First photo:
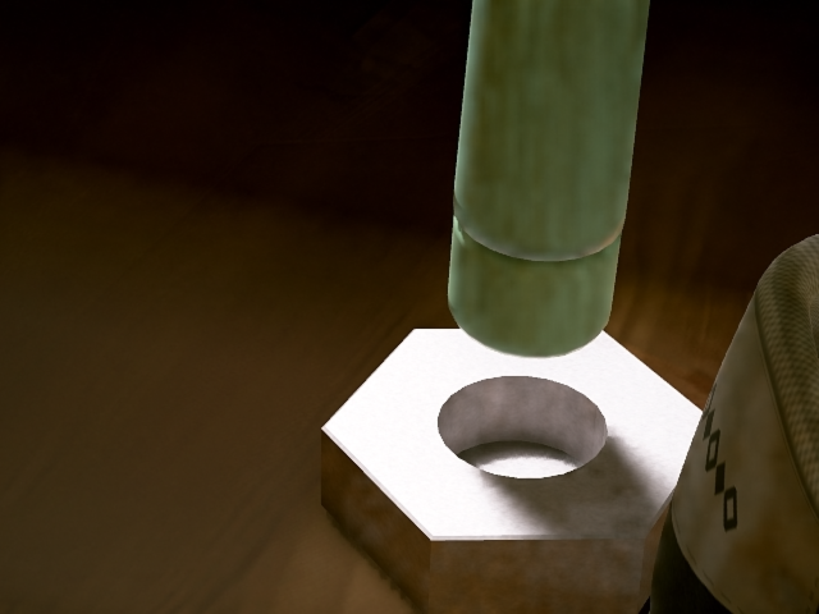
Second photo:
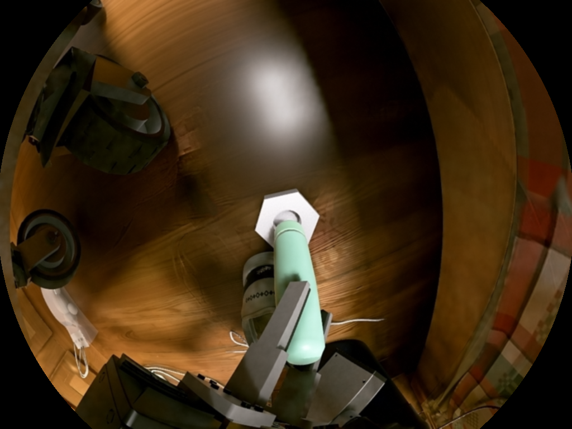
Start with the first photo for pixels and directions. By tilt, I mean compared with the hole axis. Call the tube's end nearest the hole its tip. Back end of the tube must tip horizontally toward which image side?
Left
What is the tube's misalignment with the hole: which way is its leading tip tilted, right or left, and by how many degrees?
Left, 2 degrees
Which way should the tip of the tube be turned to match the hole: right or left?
Right
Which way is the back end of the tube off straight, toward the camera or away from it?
Toward the camera, by 4°.
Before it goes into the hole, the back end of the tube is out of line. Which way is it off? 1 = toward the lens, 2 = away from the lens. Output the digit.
1
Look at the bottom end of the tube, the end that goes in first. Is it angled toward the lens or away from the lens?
away
